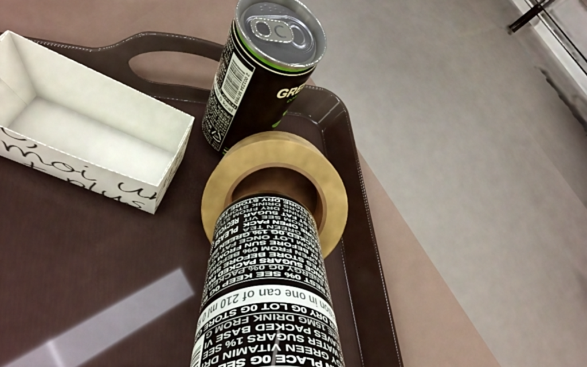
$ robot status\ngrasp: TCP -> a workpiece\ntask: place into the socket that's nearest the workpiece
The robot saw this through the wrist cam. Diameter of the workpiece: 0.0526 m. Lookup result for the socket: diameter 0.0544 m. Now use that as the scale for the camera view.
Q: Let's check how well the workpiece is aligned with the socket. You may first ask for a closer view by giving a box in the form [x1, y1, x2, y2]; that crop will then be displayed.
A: [130, 97, 400, 367]
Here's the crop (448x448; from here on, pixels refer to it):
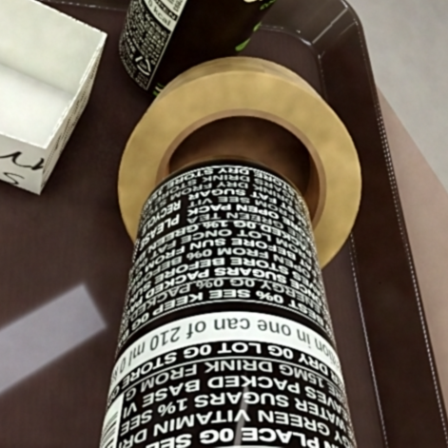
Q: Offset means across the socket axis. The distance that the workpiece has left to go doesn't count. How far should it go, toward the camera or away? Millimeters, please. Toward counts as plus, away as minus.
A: +0.8 mm
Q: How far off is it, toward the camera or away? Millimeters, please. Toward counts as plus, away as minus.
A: -0.8 mm
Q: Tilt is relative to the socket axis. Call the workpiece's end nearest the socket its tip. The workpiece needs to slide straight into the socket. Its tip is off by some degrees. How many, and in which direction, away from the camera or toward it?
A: 19 degrees, toward the camera.
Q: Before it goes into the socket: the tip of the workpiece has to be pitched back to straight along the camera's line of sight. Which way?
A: Away from the lens
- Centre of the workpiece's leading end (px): (225, 206)
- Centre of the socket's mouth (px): (241, 192)
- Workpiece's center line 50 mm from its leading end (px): (227, 339)
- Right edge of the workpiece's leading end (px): (291, 203)
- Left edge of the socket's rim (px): (162, 195)
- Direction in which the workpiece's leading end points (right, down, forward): [-0.08, -0.57, 0.82]
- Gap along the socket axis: 10.2 mm
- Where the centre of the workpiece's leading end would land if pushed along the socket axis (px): (225, 195)
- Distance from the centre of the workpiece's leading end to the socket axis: 5.8 mm
